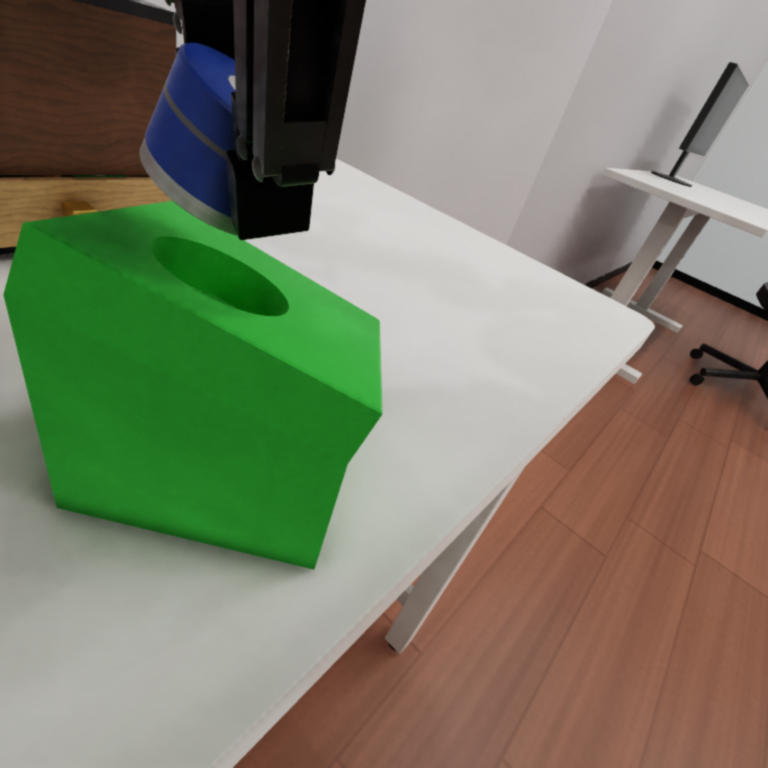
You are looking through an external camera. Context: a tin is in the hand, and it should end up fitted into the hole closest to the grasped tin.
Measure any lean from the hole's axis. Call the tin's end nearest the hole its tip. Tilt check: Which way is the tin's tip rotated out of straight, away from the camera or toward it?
The tip is rotated 14° away from the camera.
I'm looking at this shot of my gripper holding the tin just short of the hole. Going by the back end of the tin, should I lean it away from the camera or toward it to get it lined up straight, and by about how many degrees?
Away from the camera, 14°
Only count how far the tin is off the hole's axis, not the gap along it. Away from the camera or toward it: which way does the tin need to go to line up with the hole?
away
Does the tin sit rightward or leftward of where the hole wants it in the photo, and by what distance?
Leftward, 12 mm
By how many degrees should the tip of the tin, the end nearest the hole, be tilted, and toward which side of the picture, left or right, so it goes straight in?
4° to the right
